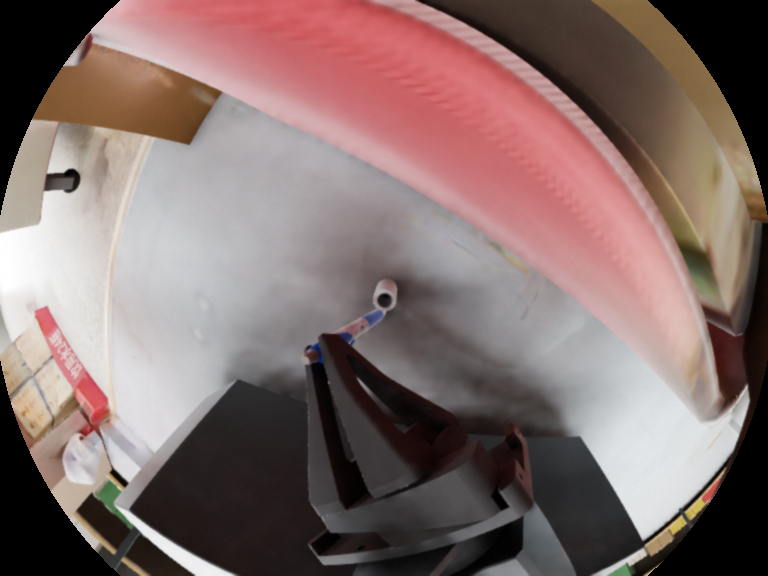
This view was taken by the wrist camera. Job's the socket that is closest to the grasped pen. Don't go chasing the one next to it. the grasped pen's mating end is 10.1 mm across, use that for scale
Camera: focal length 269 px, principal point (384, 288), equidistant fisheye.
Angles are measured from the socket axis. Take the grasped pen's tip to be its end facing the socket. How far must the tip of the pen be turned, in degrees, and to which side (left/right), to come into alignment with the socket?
13 degrees, left
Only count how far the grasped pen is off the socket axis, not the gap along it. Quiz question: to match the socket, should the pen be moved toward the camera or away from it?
Toward it
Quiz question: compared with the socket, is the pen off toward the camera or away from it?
Away from it
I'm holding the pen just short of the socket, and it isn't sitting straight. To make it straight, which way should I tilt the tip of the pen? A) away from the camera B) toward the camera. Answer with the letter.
B
